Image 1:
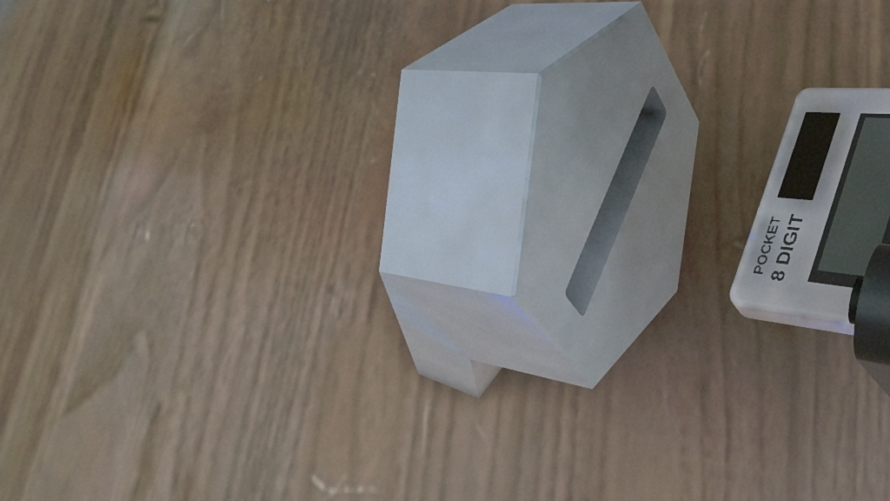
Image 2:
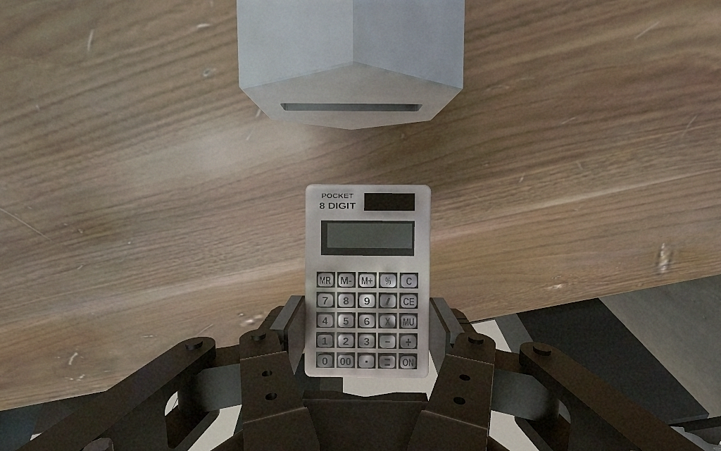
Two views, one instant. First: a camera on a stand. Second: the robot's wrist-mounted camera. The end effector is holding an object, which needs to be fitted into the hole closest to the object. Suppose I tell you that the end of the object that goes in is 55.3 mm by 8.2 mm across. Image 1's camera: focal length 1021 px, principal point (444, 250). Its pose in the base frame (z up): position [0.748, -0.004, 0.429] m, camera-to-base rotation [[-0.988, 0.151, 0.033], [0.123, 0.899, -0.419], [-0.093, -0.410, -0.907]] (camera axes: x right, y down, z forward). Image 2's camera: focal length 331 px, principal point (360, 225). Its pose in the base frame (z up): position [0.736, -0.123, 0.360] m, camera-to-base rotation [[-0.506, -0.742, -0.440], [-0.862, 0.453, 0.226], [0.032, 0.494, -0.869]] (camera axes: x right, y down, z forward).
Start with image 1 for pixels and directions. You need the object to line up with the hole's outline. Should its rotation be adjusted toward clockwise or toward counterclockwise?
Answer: It should be adjusted toward clockwise.
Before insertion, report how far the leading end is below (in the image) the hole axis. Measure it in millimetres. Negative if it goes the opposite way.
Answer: -3.4
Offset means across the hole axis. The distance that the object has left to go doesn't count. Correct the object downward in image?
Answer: Yes
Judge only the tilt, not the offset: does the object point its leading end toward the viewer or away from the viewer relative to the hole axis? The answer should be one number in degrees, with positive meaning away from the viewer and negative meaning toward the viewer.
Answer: 4
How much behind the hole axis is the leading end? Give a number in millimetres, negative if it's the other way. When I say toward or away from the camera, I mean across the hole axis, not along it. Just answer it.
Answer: 8.3
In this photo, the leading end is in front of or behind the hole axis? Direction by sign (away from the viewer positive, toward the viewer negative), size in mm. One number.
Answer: 8.3
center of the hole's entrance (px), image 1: (618, 197)
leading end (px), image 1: (768, 198)
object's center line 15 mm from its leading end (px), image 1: (835, 203)
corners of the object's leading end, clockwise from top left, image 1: (797, 86), (807, 106), (737, 316), (724, 300)
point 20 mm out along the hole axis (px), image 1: (698, 206)
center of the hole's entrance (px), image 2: (351, 107)
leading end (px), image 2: (368, 185)
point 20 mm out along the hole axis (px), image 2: (352, 155)
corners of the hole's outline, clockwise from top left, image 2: (279, 103), (423, 104), (417, 111), (284, 110)
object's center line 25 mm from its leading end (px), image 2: (367, 241)
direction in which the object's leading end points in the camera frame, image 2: [0.01, -1.00, -0.01]
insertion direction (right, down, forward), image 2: [0.00, -1.00, -0.08]
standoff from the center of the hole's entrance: 32.4 mm
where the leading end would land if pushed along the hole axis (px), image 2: (367, 110)
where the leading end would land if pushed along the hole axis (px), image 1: (636, 185)
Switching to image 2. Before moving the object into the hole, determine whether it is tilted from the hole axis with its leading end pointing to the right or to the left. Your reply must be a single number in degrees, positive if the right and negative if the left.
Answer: 1
